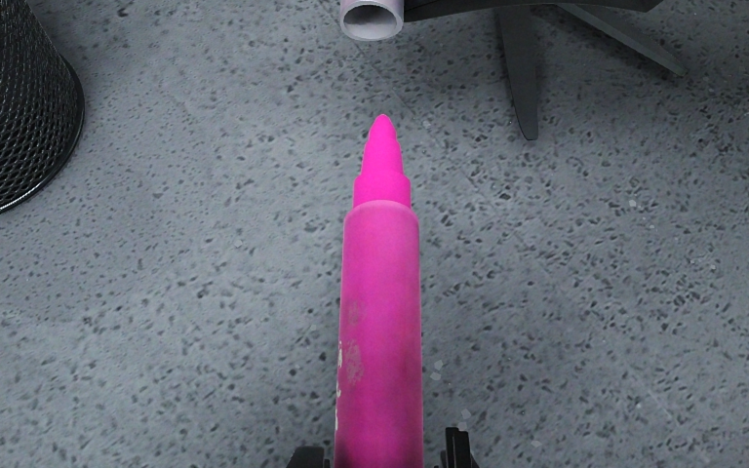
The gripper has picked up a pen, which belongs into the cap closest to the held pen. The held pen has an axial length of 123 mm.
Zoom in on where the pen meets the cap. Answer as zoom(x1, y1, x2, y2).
zoom(250, 0, 520, 270)
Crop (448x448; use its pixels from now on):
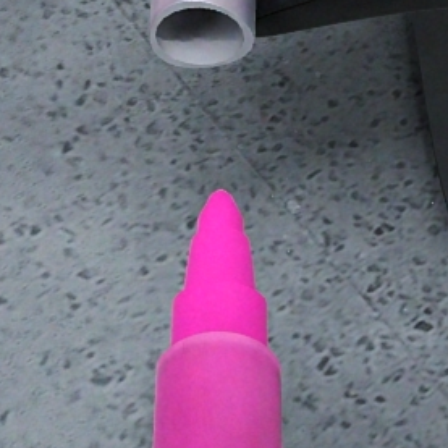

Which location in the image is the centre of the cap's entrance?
[199, 36]

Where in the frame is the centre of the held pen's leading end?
[220, 192]

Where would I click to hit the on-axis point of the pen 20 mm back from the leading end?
[219, 326]

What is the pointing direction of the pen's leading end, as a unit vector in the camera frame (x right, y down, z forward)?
[0.01, -0.89, 0.46]

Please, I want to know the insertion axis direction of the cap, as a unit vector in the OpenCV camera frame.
[0.04, -0.93, 0.38]

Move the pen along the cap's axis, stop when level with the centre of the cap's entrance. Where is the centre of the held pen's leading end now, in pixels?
[227, 14]

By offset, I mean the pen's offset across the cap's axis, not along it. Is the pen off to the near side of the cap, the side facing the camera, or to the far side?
near

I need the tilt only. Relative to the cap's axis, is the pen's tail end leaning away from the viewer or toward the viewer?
toward

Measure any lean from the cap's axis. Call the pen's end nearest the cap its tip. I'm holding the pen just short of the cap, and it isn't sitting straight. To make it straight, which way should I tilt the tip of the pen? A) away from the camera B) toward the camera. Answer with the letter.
B

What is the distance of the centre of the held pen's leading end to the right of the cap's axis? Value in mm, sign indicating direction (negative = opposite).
3.7

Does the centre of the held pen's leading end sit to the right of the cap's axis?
yes

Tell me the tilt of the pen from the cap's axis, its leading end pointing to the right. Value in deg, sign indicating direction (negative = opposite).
-1

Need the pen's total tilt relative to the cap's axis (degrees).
5
